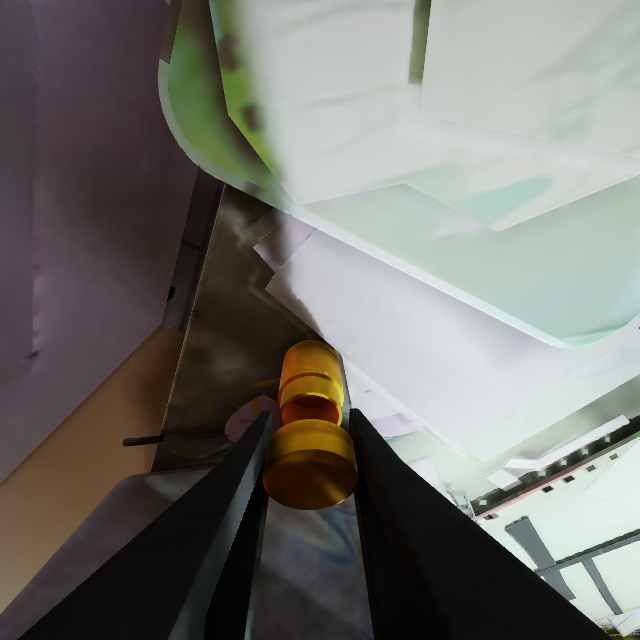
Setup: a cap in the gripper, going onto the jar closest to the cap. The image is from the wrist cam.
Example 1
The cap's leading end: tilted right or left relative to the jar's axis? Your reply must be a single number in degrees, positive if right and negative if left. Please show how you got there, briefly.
Leading end at x=310, y=451
10 mm back along its center line: x=310, y=479
If it were straight, that would be at x=310, y=479
The difference has a component of 0.5 px right
At about 3.35 px/mm, that's 0.5 / 3.35 = 0.1 mm
Its back end leans asin(0.1 / 10) = 1° that way, so its leading end points left
Answer: -1
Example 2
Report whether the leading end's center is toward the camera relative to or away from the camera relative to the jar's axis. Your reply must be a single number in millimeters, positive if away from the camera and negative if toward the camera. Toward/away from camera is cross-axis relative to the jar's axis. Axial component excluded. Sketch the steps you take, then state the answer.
Leading end at x=310, y=451, jar at x=310, y=417
Gap along the axis ≈ 17.4 mm
Pushed straight on, it lands at x=311, y=412
Its miss has a component of 4.7 px toward the camera
Scale that way ≈ 1.96 px/mm
Offset = 4.7 / 1.96 = 2.4 mm
Answer: -2.4
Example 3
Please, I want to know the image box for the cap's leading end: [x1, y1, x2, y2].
[267, 419, 353, 479]
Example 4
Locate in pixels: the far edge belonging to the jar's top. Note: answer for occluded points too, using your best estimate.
x=310, y=440
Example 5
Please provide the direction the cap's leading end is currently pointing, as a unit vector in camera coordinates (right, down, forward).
[-0.03, -0.45, 0.89]
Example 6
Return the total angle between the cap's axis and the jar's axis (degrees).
1 deg
